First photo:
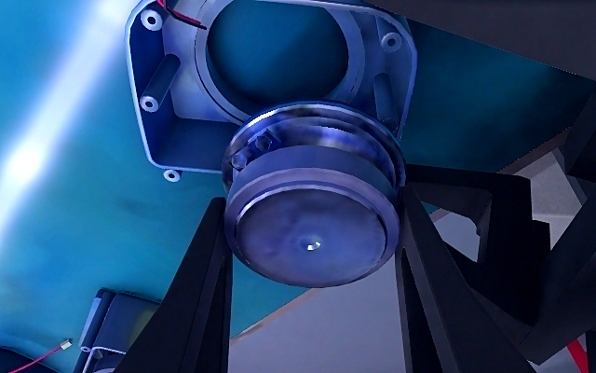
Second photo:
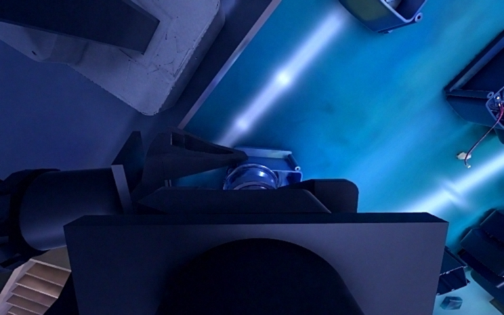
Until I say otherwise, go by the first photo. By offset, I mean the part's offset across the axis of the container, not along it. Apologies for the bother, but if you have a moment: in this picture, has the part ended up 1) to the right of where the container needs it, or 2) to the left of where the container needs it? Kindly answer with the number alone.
1
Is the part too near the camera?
No
